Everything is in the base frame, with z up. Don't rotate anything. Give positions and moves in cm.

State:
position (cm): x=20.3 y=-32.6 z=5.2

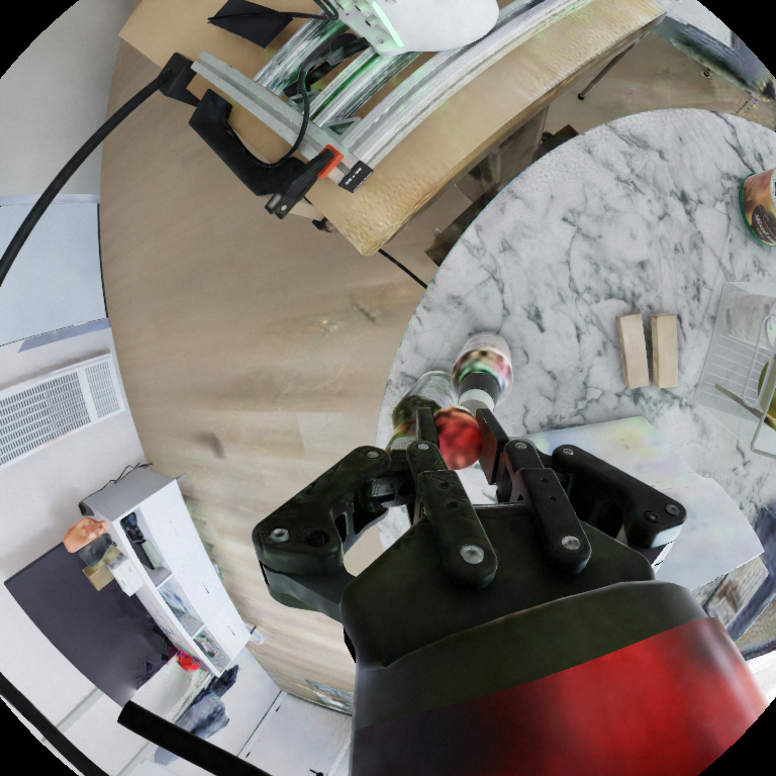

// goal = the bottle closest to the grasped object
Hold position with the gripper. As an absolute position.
x=20.3 y=-32.6 z=5.2
